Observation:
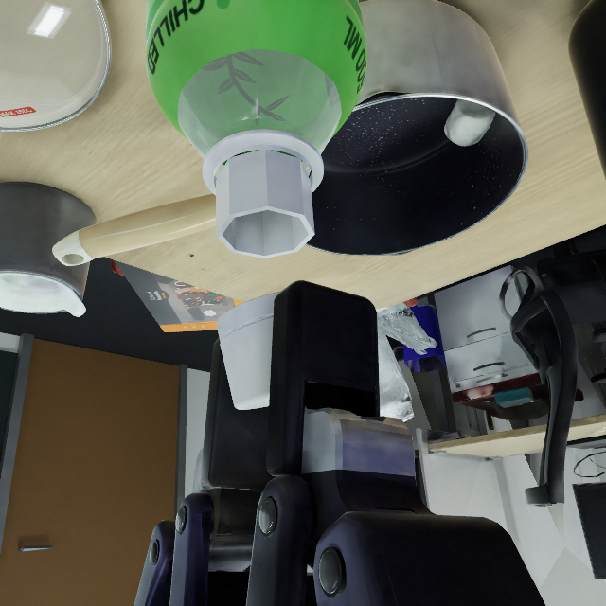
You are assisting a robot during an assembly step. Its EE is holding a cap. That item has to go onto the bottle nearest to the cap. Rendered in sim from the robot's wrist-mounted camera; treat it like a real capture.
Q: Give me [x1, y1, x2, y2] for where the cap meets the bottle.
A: [160, 140, 370, 350]
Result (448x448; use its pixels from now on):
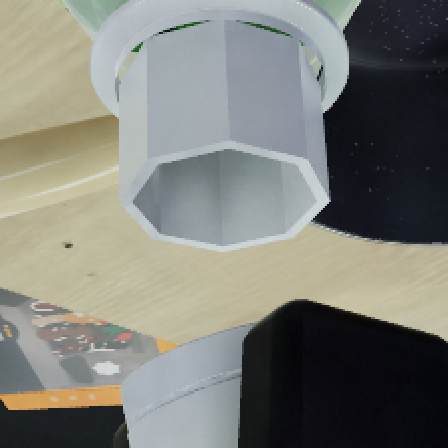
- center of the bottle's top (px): (225, 201)
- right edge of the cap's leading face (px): (380, 329)
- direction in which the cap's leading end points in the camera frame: [-0.25, -0.94, 0.25]
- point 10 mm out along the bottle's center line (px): (228, 276)
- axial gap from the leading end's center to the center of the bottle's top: 20.4 mm
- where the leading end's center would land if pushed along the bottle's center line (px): (244, 202)

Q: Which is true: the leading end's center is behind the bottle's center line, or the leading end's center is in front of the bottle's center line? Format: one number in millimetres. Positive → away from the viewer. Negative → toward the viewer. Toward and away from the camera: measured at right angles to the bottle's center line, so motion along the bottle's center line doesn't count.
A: +0.4

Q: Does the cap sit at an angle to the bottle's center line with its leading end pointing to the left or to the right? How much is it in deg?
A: left, 11°

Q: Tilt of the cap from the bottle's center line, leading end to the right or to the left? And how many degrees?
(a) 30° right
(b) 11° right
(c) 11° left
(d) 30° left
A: c

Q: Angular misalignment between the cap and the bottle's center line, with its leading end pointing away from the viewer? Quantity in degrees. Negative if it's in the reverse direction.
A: -8

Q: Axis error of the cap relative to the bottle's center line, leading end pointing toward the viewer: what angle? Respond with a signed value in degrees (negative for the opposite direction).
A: +8
